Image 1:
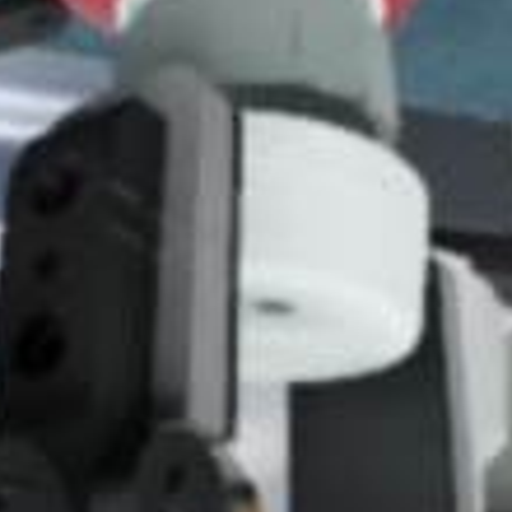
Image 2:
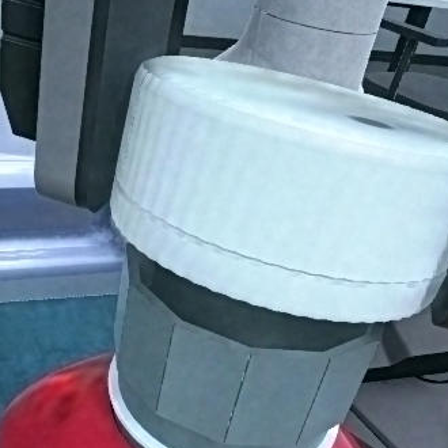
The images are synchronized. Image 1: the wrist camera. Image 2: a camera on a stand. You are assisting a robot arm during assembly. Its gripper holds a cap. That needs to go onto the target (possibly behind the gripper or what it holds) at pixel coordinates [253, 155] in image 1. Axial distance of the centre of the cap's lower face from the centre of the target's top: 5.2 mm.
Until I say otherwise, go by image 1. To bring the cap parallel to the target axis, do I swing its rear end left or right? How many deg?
right, 6°
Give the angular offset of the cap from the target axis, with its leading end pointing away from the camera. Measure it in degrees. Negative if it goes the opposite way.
-4
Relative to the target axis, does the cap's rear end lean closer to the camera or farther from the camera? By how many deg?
farther, 4°
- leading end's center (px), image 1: [254, 191]
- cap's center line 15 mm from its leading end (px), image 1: [240, 311]
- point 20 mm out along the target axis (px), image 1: [254, 308]
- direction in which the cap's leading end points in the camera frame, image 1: [0.11, -0.85, 0.52]
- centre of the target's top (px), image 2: [257, 272]
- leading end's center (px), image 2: [269, 239]
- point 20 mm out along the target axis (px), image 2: [302, 124]
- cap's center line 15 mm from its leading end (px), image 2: [306, 120]
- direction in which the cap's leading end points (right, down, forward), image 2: [-0.20, 0.87, 0.45]
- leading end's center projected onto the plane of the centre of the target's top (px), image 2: [258, 273]
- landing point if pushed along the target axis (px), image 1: [254, 154]
